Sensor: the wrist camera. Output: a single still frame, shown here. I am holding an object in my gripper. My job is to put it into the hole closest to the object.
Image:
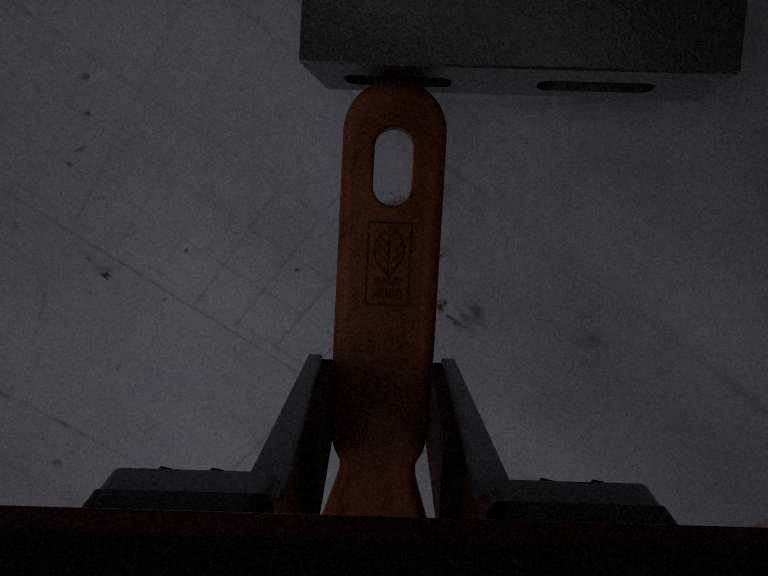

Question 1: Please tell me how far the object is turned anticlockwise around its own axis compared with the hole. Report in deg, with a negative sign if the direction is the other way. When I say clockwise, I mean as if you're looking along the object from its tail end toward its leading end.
-10
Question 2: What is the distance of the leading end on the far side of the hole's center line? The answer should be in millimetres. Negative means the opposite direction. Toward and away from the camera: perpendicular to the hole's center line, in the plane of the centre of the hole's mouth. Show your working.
Leading end at (397, 80), hole at (397, 81)
Gap along the axis ≈ 0.2 mm
Pushed straight in, it lands at (397, 79)
Its miss has a component of 1.6 px nearer to the camera
Scale that way ≈ 0.97 px/mm
Offset = 1.6 / 0.97 = 1.6 mm
Answer: -1.6
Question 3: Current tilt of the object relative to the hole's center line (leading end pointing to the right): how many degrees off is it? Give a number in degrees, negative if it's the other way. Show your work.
Leading end at (397, 80)
50 mm back along its center line: (386, 286)
If it were straight, that would be at (384, 286)
The difference has a component of 2.4 px to the right
At about 4.02 px/mm, that's 2.4 / 4.02 = 0.6 mm
Its tail end leans asin(0.6 / 50) = 1° that way, so its leading end points to the left
Answer: -1
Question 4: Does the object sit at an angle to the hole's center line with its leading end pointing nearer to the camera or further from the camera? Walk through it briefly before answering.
If it were straight, the object would be seen about 77° from end-on
It's seen about 79° from end-on
Its tail end leans 79 - 77 = 2° further from the camera, so its leading end points nearer to the camera
Answer: Nearer
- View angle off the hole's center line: 77°
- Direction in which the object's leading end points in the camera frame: [0.05, -0.99, -0.11]
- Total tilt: 2°
